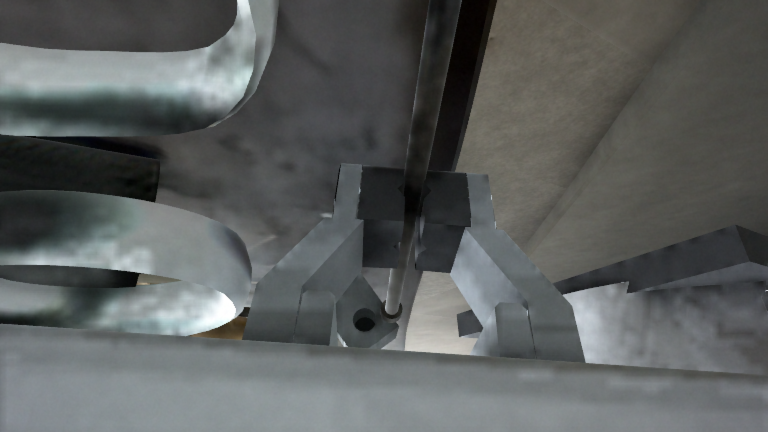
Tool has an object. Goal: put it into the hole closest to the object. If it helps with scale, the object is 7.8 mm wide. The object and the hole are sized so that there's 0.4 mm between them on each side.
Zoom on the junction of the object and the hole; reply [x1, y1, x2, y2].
[330, 260, 440, 370]
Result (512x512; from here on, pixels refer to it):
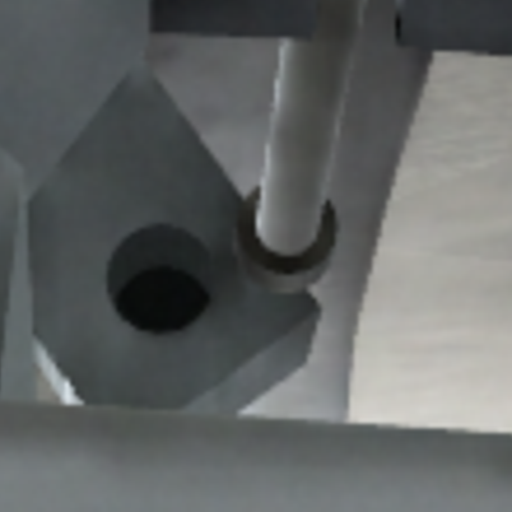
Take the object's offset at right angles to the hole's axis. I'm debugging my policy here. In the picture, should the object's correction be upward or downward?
Downward
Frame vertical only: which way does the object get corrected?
Toward the bottom
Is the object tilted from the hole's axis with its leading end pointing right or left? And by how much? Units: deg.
Left, 1 degree
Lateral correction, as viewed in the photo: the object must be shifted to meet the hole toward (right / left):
Left
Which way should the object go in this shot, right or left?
It should go left.
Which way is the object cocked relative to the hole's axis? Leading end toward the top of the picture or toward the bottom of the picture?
Down
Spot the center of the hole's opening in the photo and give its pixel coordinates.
[160, 278]
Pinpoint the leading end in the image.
[284, 245]
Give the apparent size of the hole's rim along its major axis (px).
111 px
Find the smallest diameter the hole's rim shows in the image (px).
107 px
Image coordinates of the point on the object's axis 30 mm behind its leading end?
[312, 83]
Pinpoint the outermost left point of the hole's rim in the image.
[105, 278]
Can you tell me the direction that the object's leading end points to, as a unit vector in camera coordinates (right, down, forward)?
[-0.05, 0.54, 0.84]
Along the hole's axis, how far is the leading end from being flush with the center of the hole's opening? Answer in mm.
Can't tell exactly from nearly end-on: roughly 0 to 8 mm. A side view would settle it.
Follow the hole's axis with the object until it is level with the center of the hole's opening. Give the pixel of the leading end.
[282, 254]
